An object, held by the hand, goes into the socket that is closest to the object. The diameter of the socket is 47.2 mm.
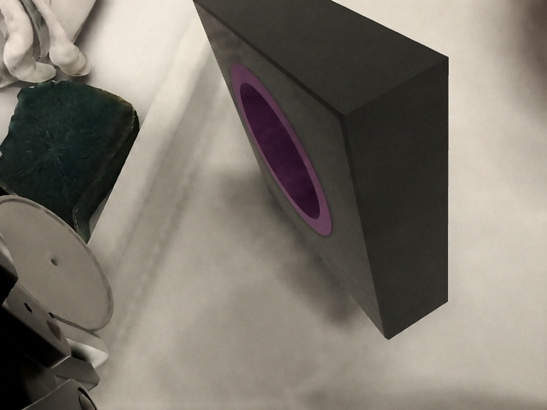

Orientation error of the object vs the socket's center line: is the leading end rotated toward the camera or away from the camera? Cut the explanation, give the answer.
toward
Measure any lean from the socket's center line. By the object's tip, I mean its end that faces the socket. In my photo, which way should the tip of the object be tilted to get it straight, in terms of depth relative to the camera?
Away from the camera
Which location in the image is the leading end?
(57, 259)
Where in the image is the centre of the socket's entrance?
(278, 153)
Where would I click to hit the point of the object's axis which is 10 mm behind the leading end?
(29, 280)
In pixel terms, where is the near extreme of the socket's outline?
(295, 145)
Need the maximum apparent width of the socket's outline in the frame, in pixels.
155 px
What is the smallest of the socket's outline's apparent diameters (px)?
32 px
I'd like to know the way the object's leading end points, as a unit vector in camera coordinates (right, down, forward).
[0.80, -0.59, -0.03]
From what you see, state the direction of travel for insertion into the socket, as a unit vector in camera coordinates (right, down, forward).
[0.86, -0.49, 0.14]
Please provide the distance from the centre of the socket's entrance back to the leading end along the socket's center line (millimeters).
71 mm
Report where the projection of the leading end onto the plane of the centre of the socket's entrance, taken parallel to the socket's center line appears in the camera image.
(273, 140)
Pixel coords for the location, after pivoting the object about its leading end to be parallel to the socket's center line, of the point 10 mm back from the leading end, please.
(24, 278)
